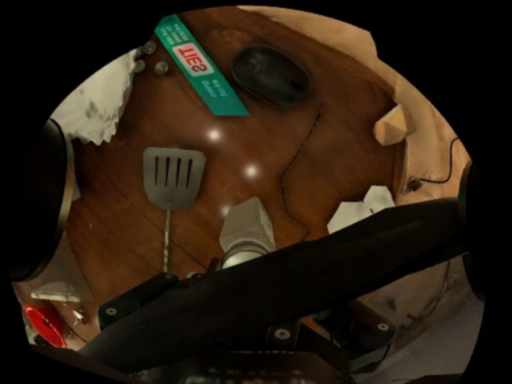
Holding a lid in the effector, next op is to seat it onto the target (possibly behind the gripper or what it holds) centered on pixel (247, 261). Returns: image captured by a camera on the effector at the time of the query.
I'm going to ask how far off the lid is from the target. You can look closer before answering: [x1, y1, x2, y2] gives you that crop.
[200, 210, 300, 310]
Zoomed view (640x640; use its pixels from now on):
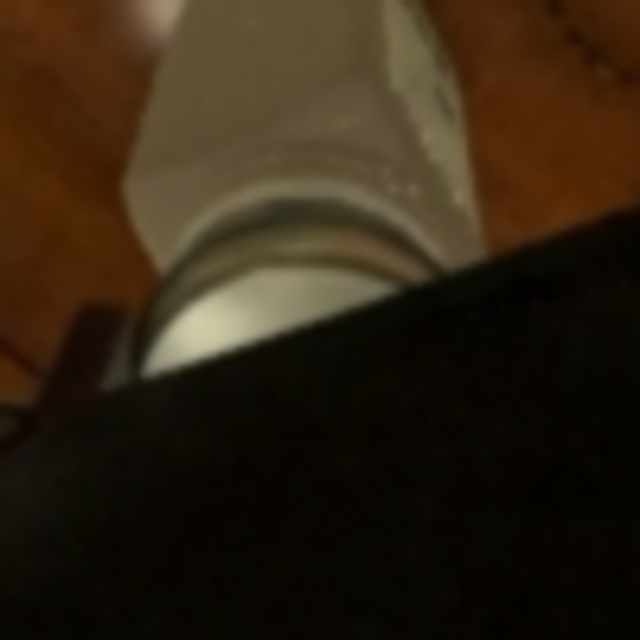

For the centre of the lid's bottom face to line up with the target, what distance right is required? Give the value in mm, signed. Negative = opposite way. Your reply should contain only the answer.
-0.7

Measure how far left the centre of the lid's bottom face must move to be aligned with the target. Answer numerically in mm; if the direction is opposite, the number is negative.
0.7

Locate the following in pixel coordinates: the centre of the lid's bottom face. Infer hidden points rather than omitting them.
(309, 373)

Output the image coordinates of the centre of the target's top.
(305, 327)

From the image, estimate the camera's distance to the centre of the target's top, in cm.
19.1 cm

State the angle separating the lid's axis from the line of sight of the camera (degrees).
30.7°

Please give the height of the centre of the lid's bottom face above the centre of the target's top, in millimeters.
10.3 mm

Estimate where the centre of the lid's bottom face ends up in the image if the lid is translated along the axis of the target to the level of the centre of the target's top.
(310, 329)

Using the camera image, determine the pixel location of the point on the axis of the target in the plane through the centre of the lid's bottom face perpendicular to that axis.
(303, 371)
